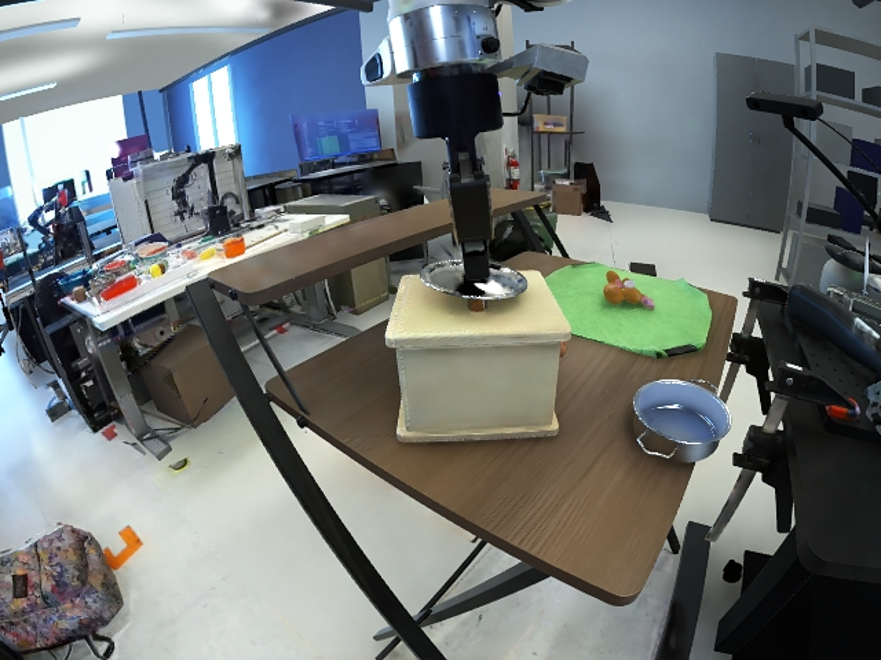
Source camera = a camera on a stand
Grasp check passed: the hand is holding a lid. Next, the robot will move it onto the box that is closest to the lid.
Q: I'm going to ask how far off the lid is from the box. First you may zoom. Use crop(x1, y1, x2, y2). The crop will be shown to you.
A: crop(300, 130, 620, 450)
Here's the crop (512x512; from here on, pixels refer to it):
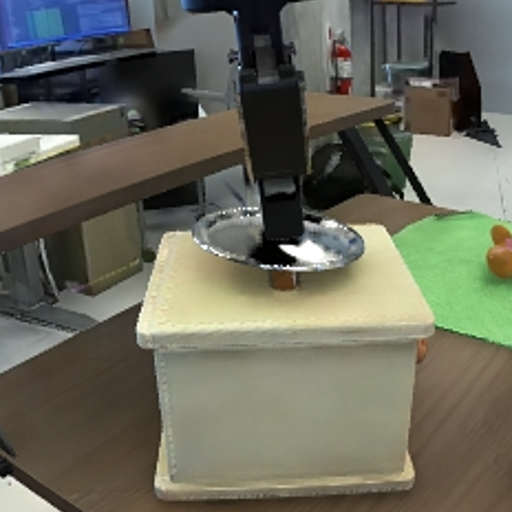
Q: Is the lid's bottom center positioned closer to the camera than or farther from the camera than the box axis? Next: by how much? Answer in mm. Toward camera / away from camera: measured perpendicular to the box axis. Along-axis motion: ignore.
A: Unclear from this view: somewhere between 6 mm closer and 9 mm farther. A closer look or another angle would help.
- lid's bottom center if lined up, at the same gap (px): (279, 240)
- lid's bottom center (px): (278, 239)
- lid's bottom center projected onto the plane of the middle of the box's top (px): (279, 268)
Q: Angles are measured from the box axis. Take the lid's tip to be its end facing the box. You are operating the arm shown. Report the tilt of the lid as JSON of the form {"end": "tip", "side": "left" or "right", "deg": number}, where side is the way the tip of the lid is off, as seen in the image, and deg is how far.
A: {"end": "tip", "side": "left", "deg": 6}
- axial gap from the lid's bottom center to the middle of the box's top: 17 mm
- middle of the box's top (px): (279, 268)
